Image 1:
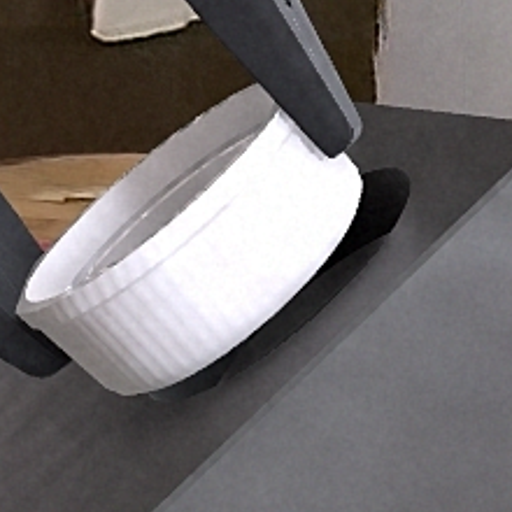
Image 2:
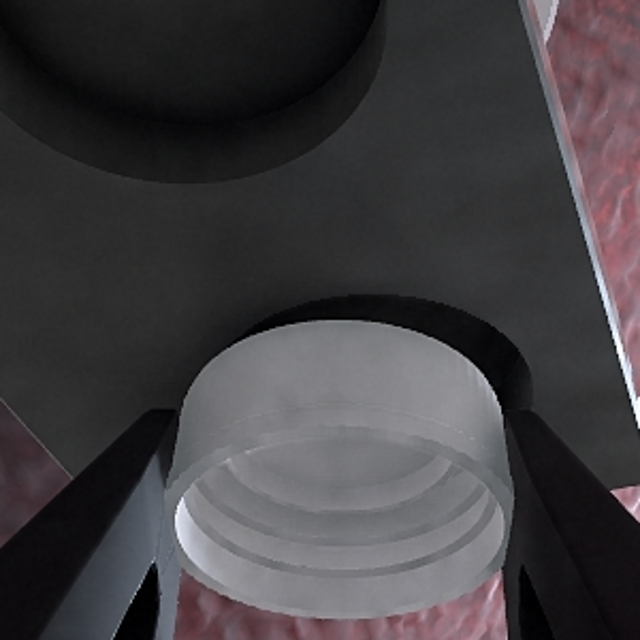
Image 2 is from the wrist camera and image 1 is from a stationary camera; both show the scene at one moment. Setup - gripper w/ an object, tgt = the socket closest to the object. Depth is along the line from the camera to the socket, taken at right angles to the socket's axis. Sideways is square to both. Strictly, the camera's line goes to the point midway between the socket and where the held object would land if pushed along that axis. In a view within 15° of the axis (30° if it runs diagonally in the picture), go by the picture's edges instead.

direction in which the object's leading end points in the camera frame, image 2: [0.01, -0.64, 0.77]
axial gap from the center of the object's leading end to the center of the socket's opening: 0.17 cm
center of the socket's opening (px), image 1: (278, 278)
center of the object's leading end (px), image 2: (342, 414)
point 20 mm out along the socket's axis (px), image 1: (145, 135)
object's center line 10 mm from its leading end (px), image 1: (177, 215)
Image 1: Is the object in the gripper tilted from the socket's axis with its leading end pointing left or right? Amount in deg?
0°
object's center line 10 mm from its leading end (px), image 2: (340, 498)
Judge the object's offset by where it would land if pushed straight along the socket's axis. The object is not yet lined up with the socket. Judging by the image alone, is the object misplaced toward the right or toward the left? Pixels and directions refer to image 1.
Toward the left
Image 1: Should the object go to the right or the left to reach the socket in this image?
The right
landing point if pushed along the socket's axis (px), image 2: (342, 400)
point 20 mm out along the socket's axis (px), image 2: (374, 581)
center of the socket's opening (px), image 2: (371, 402)
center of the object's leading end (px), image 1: (243, 284)
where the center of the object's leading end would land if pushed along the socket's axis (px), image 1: (254, 295)
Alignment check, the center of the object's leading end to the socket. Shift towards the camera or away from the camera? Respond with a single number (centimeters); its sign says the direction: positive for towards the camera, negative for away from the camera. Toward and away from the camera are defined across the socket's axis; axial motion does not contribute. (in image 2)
-0.03
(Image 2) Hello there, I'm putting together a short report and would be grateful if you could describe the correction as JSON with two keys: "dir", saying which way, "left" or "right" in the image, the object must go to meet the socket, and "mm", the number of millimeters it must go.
{"dir": "right", "mm": 3.1}
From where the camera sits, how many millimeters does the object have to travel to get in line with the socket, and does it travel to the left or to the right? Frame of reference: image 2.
3.1 mm, to the right
